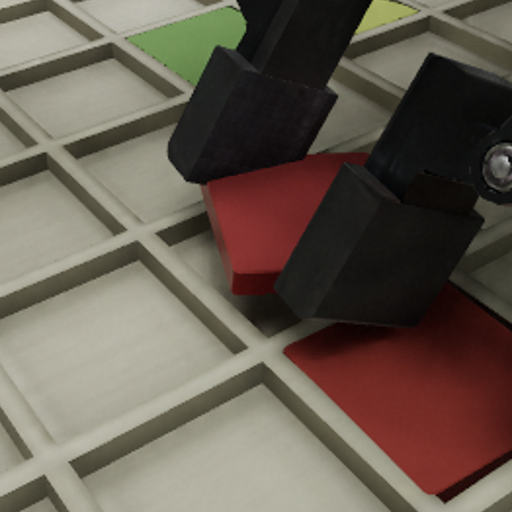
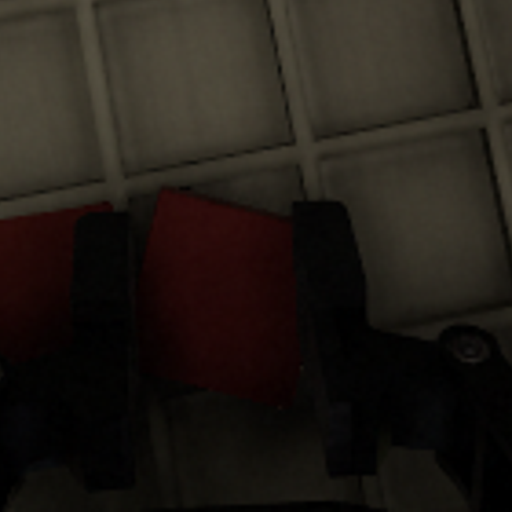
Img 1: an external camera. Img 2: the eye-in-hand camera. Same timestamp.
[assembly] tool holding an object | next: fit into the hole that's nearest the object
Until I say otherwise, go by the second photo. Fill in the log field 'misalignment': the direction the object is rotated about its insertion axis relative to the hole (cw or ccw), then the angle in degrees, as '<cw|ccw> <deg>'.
cw 25
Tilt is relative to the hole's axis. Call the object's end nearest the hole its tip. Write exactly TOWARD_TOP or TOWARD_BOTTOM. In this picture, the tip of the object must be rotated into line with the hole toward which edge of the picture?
TOWARD_BOTTOM
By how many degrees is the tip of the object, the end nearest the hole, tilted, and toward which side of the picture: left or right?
3° to the right
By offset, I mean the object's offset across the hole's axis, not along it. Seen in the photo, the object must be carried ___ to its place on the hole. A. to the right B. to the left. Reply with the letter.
A
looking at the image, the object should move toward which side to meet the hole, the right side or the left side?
the right side
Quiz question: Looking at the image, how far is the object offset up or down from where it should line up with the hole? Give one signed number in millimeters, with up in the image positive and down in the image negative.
-2.3 mm
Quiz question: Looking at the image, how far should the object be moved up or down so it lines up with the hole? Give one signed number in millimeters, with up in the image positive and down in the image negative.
+2.3 mm
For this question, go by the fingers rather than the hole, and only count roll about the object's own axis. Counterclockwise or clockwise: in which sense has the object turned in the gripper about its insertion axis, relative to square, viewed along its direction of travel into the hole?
Clockwise
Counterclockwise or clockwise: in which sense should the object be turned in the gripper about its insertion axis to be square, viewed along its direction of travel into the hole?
Counterclockwise
